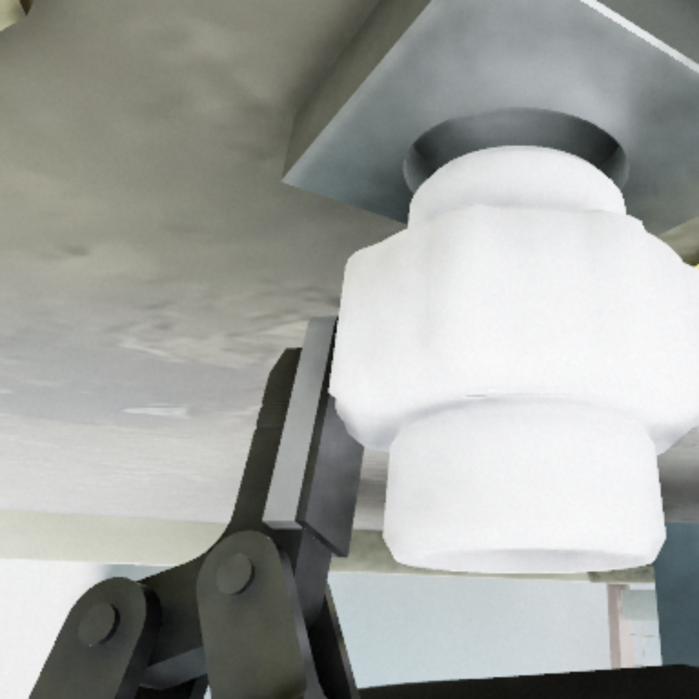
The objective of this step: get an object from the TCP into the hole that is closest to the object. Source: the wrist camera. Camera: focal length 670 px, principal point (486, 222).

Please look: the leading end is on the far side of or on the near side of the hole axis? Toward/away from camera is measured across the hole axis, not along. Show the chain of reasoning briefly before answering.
Leading end at (516, 206), hole at (515, 177)
Gap along the axis ≈ 4.1 mm
Pushed straight in, it lands at (516, 189)
Its miss has a component of 11.3 px to the far side
Scale that way ≈ 2.61 px/mm
Offset = 11.3 / 2.61 = 4.3 mm
Final answer: far side
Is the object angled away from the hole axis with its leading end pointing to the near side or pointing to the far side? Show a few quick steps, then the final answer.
If it were straight, the object would be seen about 60° from end-on
It's seen about 56° from end-on
Its back end leans 60 - 56 = 4° to the near side, so its leading end points to the far side
Final answer: far side
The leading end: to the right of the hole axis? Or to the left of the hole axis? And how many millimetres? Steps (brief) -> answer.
Leading end at (516, 206), hole at (515, 177)
Gap along the axis ≈ 4.1 mm
Pushed straight in, it lands at (516, 189)
Its miss has a component of 1.3 px right
Scale that way ≈ 4.9 px/mm
Offset = 1.3 / 4.9 = 0.3 mm
Final answer: 0.3 mm right
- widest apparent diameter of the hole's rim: 226 px
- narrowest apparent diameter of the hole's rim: 122 px
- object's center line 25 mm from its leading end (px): (518, 319)
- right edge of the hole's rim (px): (627, 178)
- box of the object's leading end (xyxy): [416, 142, 617, 255]
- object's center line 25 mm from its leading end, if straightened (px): (515, 322)
